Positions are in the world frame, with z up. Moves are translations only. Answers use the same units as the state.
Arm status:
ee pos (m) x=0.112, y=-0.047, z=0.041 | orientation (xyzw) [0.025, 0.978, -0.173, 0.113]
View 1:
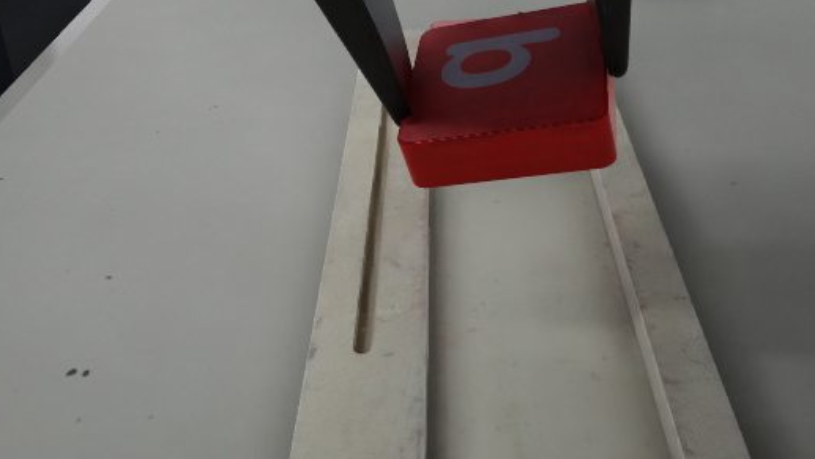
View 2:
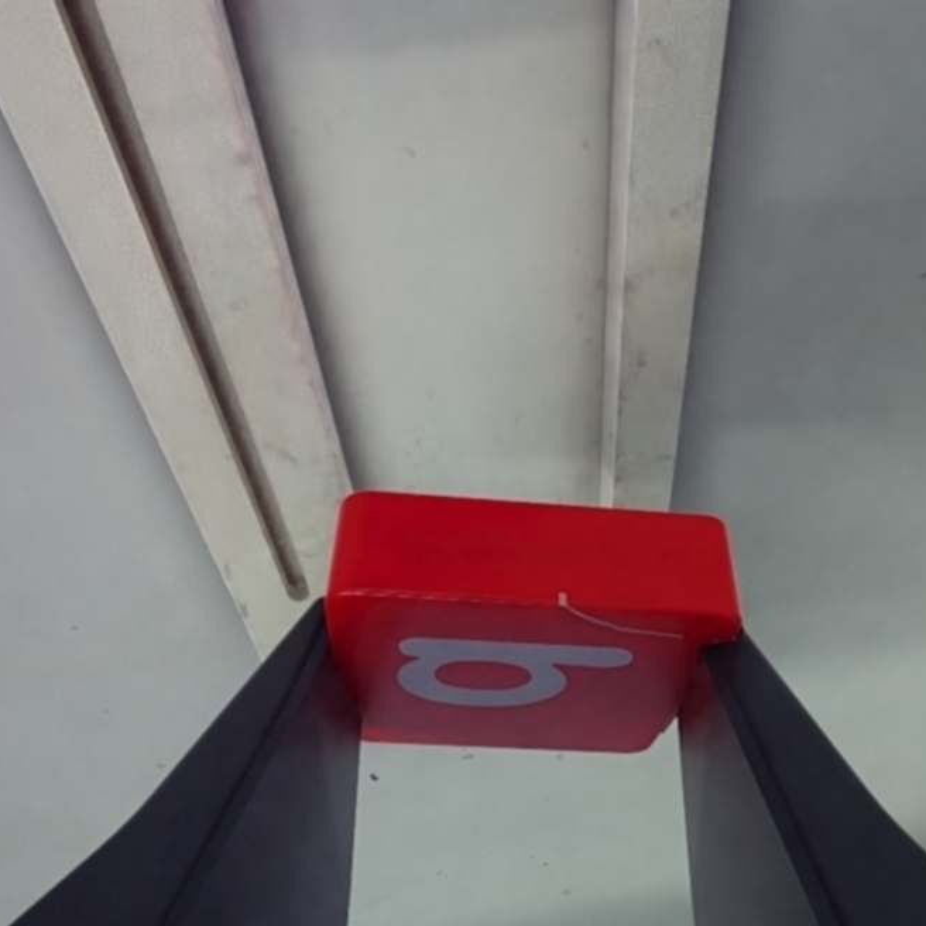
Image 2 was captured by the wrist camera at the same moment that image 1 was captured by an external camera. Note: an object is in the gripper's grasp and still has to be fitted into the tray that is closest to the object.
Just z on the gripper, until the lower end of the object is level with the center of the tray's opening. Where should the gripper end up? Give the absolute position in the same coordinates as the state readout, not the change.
x=0.112, y=-0.047, z=0.013
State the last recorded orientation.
[0.025, 0.978, -0.173, 0.113]
